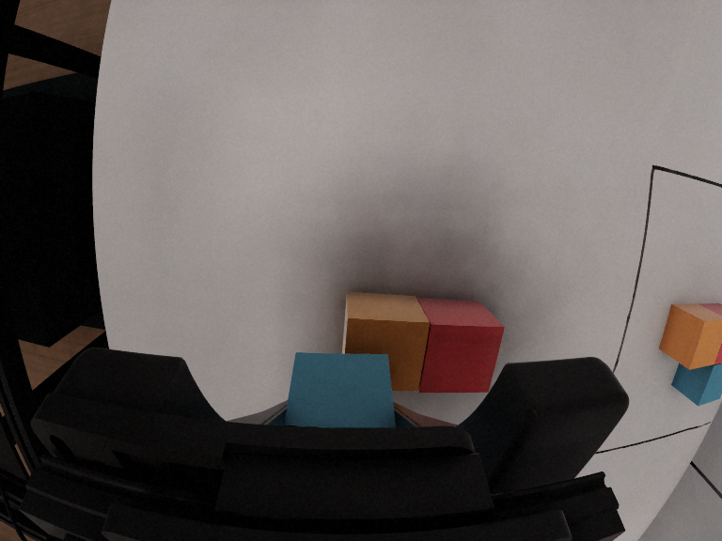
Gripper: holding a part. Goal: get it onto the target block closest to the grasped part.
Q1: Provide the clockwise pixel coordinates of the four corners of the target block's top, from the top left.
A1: [347, 317], [430, 322], [418, 391], [341, 388]
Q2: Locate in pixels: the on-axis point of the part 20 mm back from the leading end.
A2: [340, 418]
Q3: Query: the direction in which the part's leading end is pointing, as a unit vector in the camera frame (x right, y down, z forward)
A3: [-0.02, -0.49, 0.87]
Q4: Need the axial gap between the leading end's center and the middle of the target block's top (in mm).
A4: 15.3 mm
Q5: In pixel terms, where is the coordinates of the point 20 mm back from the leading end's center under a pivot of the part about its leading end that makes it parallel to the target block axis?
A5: [341, 410]
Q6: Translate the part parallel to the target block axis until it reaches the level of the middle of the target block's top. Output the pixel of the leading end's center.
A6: [341, 368]
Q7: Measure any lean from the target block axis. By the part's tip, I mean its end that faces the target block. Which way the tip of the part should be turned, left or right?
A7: It should be turned to the left.
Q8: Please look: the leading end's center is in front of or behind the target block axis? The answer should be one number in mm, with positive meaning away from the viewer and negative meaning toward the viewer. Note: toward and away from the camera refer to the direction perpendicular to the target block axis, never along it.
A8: 3.9
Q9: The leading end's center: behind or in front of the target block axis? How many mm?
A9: Behind, 3.9 mm
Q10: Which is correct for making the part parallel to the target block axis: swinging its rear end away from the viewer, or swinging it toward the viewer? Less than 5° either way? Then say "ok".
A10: Toward
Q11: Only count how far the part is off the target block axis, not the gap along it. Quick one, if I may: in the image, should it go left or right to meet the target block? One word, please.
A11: right
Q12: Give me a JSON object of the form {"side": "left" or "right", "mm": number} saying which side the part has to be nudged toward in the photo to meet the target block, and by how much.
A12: {"side": "right", "mm": 21.8}
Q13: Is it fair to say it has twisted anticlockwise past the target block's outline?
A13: Yes
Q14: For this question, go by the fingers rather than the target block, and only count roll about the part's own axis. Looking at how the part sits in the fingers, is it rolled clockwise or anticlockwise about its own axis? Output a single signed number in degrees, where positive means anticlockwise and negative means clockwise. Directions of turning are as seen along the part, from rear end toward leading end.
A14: 1
